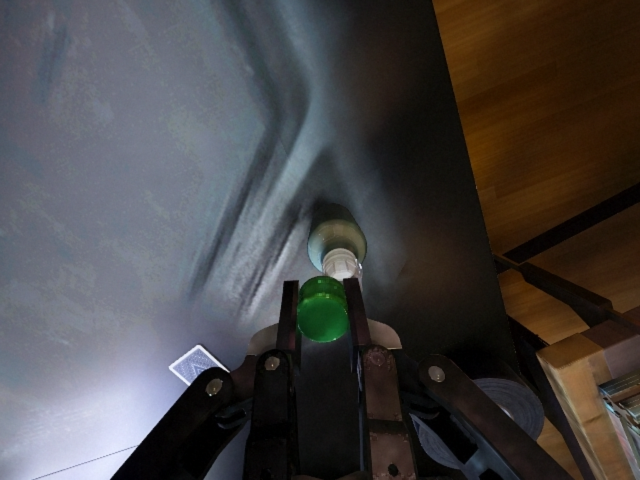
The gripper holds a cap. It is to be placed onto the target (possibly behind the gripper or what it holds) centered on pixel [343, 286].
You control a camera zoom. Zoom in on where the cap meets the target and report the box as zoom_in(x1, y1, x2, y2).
zoom_in(240, 210, 380, 350)
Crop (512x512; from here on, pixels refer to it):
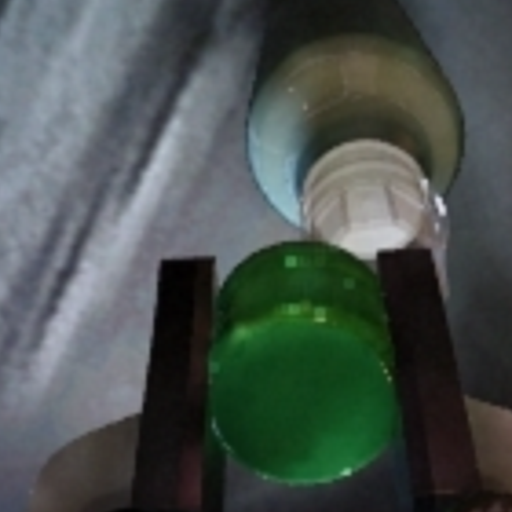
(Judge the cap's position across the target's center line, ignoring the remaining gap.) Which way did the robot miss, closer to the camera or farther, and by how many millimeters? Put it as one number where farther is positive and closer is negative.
+1.6 mm
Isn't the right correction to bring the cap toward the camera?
Yes
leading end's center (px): [302, 320]
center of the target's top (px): [380, 281]
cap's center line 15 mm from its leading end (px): [302, 380]
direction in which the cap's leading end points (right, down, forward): [0.01, -0.27, 0.96]
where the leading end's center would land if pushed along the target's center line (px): [302, 297]
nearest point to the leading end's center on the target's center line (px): [384, 304]
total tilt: 0.3 deg
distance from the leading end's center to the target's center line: 11.7 mm
